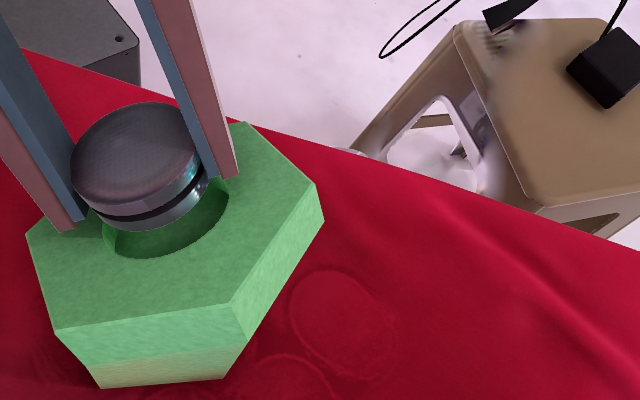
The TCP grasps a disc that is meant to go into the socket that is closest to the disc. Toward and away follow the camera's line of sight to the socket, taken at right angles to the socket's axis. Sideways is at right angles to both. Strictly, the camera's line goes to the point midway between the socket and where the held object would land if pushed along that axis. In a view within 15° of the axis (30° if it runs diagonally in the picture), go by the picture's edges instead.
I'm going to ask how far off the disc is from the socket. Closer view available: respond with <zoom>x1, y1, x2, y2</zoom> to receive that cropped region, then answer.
<zoom>70, 90, 290, 310</zoom>
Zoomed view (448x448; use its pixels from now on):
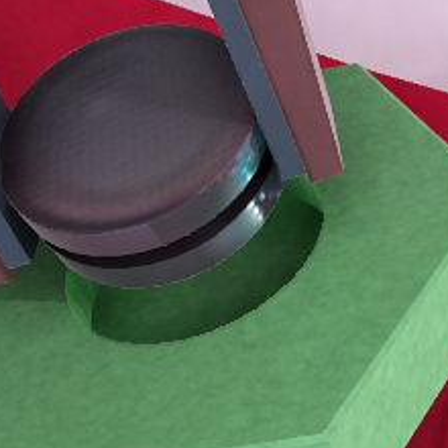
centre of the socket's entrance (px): (194, 240)
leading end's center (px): (167, 181)
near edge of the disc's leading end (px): (215, 267)
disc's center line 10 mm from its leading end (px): (136, 135)
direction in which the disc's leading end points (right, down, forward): [0.13, 0.55, 0.83]
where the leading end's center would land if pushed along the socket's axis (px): (187, 218)
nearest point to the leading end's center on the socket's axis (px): (175, 203)

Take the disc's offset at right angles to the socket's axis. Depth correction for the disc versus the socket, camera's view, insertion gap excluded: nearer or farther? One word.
nearer

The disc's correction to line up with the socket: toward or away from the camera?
Toward

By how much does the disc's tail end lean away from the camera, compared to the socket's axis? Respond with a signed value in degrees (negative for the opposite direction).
-12

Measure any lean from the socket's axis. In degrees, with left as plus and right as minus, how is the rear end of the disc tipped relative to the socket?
+4°

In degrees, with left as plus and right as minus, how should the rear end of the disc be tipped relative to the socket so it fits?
-4°
